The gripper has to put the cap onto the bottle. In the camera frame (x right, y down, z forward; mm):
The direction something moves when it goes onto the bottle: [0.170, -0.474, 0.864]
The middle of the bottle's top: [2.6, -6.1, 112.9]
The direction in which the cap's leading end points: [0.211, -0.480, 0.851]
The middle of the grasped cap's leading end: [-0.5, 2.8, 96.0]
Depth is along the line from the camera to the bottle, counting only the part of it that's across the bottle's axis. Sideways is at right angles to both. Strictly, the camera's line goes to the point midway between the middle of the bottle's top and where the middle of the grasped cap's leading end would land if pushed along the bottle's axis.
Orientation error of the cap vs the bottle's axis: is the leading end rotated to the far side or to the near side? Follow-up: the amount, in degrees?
near side, 1 deg
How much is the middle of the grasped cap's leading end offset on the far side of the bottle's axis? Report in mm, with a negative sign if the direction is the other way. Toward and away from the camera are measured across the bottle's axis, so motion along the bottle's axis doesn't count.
-0.4
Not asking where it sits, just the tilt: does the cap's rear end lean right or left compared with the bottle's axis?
left
